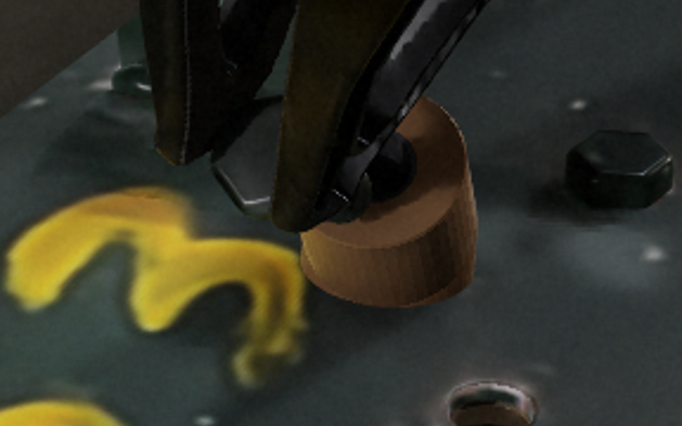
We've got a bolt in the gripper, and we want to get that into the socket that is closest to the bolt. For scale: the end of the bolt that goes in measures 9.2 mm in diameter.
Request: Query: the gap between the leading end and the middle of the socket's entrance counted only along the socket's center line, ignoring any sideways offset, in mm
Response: 4
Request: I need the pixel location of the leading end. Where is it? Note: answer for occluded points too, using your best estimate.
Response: (343, 193)
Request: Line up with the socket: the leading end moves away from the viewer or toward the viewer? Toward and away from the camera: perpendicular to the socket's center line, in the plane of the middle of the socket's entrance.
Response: away
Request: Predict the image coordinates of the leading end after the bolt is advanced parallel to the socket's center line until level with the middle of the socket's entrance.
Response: (346, 206)
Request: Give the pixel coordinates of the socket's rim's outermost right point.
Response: (412, 156)
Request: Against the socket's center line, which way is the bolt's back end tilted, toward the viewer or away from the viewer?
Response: toward
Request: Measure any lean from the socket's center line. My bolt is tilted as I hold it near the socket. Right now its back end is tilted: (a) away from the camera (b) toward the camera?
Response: b
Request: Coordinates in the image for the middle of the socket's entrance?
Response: (375, 165)
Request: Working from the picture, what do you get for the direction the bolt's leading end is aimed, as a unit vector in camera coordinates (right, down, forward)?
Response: [0.36, 0.12, 0.92]
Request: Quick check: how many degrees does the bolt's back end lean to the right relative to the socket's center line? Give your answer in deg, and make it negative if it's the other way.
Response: -14
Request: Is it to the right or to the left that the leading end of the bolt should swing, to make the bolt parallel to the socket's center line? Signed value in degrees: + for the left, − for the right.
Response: 14
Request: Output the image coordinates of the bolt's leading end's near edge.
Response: (352, 223)
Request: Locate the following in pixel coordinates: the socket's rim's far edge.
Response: (367, 133)
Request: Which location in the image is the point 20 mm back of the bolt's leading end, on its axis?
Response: (301, 171)
